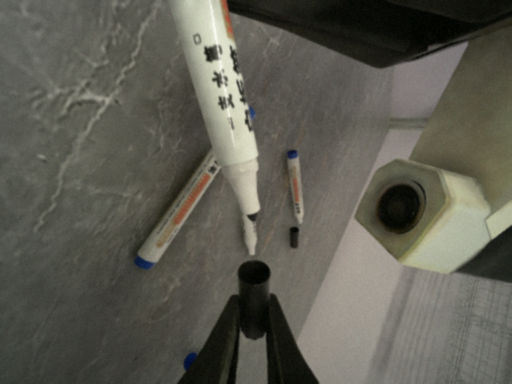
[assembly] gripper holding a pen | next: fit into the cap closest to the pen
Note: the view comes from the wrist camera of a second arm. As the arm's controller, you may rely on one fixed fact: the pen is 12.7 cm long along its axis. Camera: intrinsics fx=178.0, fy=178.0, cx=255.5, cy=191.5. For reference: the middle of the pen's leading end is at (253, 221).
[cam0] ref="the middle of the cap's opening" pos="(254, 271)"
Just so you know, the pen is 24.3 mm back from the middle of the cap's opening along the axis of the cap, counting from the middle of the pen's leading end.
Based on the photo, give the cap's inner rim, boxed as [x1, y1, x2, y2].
[239, 261, 268, 283]

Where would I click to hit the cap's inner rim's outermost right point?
(268, 271)

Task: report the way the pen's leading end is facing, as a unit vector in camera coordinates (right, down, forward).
[0.21, 0.91, 0.36]

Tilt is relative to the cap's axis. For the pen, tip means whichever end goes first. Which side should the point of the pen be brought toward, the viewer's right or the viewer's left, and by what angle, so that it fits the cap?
The viewer's left, 12°

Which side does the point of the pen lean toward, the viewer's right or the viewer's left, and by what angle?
The viewer's right, 12°

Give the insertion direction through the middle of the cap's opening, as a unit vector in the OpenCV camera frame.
[0.00, 0.94, 0.35]

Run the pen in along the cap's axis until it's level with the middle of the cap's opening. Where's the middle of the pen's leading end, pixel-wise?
(254, 271)

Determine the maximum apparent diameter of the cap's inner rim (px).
29 px

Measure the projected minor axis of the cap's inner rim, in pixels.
22 px
